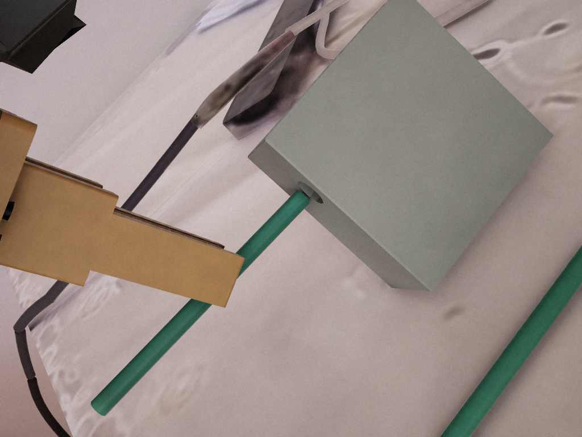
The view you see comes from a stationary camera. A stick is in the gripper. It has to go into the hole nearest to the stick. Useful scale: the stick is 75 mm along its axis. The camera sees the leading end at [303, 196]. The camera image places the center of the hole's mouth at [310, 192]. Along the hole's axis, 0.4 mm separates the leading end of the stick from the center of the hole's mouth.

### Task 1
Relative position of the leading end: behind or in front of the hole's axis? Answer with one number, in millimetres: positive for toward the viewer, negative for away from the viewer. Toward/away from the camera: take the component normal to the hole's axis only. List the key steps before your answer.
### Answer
Leading end at [303, 196], hole at [310, 192]
Gap along the axis ≈ 0.4 mm
Pushed straight in, it lands at [304, 195]
Its miss has a component of 5.9 px away from the viewer
Scale that way ≈ 0.9 px/mm
Offset = 5.9 / 0.9 = 6.6 mm
So: -6.6
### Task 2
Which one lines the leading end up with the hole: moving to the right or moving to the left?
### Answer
Right
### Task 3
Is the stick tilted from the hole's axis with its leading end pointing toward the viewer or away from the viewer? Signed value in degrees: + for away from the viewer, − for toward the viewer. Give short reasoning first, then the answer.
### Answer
If it were straight, the stick would be seen about 77° from end-on
It's seen about 75° from end-on
Its back end leans 77 - 75 = 2° toward the viewer, so its leading end points away from the viewer
So: +2
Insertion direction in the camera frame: [0.64, -0.75, 0.19]
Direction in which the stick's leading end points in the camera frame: [0.68, -0.70, 0.22]
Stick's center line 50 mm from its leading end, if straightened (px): [178, 341]
